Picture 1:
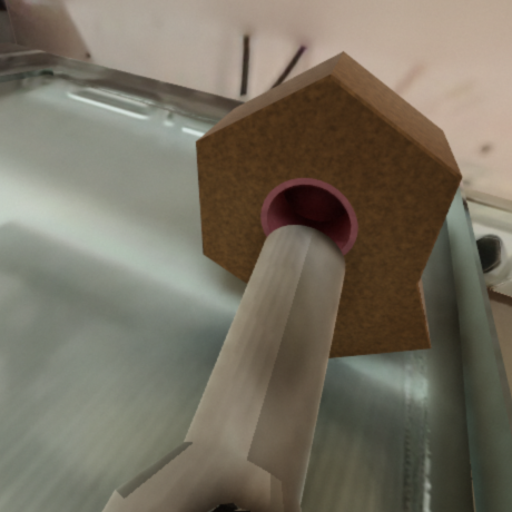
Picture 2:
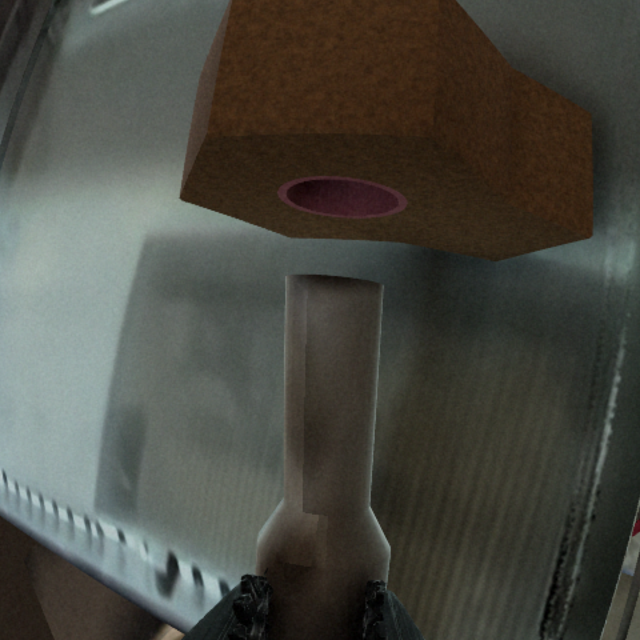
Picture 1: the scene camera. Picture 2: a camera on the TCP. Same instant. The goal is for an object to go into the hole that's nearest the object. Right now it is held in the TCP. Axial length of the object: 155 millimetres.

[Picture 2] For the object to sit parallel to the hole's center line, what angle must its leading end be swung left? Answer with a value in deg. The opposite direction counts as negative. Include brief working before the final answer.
Leading end at [335, 278]
50 mm back along its center line: [312, 558]
If it were straight, that would be at [312, 566]
The difference has a component of 0.7 px left
At about 5.58 px/mm, that's 0.7 / 5.58 = 0.1 mm
Its tail end leans asin(0.1 / 50) = 0° that way
=> 0
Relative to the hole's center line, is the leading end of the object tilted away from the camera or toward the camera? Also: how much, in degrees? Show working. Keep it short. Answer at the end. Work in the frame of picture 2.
If it were straight, the object would be seen about 78° from end-on
It's seen about 83° from end-on
Its tail end leans 83 - 78 = 5° away from the camera, so its leading end points toward the camera
=> Toward, 5 degrees
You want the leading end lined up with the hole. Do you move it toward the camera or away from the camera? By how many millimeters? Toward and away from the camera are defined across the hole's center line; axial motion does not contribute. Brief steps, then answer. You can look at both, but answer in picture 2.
Picture 2: leading end at [335, 278], hole at [342, 198]
Picture 1: leading end at [303, 259], hole at [308, 224]
Let g be the gap along the axis, d the offset away from picture 2's camera, and s the offset to the right in picture 2
s ≈ 0.0 mm
In picture 2 it looks 13.9 mm out along the axis: 0.94 g + 0.34 d = 13.9
In picture 1 it looks 1.0 mm across the axis (right is positive): -0.54 d + 0.84 s = 1.0
Solving: g = 15.5 mm, d = -1.9 mm
=> Away, 1.9 mm
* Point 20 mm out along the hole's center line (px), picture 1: [292, 278]
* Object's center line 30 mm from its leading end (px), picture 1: [252, 399]
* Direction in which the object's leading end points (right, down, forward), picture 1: [0.34, -0.62, 0.71]
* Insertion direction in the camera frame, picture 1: [0.29, -0.58, 0.77]
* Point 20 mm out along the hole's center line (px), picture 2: [332, 306]
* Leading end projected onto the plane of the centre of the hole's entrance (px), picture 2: [342, 195]
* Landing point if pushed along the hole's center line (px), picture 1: [314, 219]
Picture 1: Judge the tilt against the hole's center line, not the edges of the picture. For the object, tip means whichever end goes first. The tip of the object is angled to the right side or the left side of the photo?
It is angled to the right side.
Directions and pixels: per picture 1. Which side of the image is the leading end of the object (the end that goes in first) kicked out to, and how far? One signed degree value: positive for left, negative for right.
-3°
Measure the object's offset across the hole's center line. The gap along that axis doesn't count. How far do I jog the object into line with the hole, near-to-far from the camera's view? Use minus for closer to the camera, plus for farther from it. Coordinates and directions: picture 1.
+1.7 mm
